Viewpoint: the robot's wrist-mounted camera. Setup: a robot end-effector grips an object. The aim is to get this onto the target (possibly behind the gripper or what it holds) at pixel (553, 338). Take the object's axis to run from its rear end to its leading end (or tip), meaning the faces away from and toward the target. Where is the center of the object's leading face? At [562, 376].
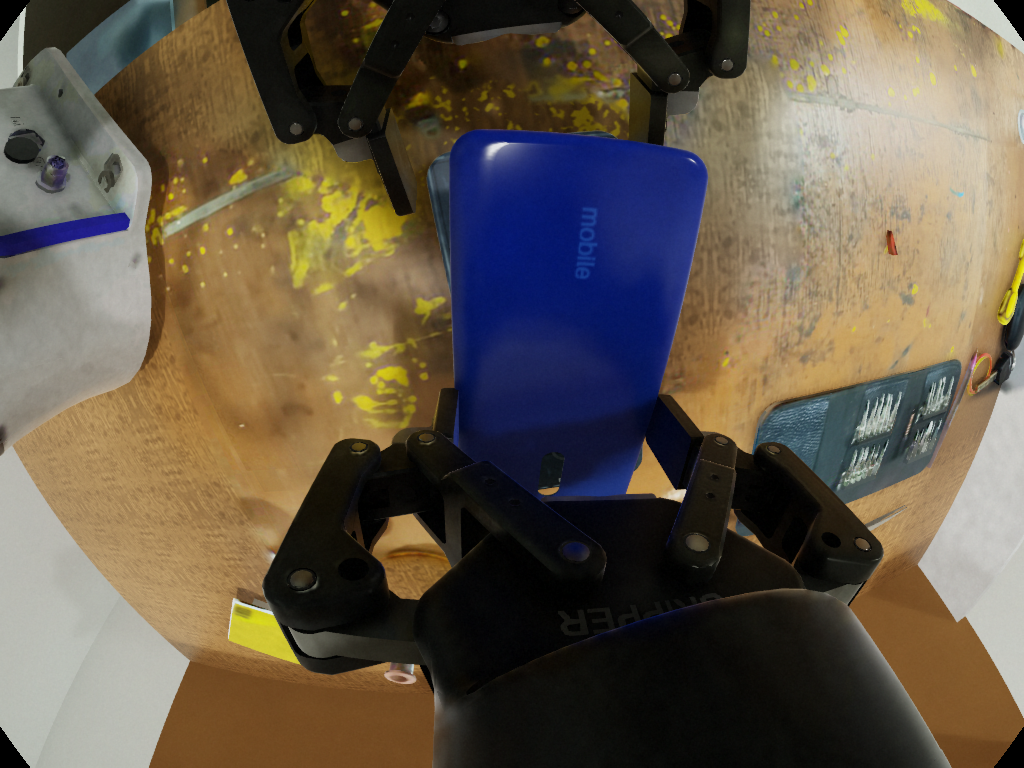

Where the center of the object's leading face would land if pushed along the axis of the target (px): [552, 342]
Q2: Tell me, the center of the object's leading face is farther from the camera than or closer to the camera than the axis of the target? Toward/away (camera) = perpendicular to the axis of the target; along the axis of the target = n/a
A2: Farther
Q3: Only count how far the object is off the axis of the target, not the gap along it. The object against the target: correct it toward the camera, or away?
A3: toward the camera
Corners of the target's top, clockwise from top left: [420, 157], [624, 127], [643, 474], [497, 496]
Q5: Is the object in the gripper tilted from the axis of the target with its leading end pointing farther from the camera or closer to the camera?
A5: Closer
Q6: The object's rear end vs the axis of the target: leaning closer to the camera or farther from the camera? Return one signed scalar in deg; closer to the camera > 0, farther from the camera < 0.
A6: -8
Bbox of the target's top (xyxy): [420, 127, 643, 496]
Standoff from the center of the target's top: 33 mm
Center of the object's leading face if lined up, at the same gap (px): [563, 372]
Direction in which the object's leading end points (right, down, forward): [-0.04, -0.58, 0.81]
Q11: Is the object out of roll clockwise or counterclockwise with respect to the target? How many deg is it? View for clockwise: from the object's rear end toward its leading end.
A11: Clockwise, 11 deg
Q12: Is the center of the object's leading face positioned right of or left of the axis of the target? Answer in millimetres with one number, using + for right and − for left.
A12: -1
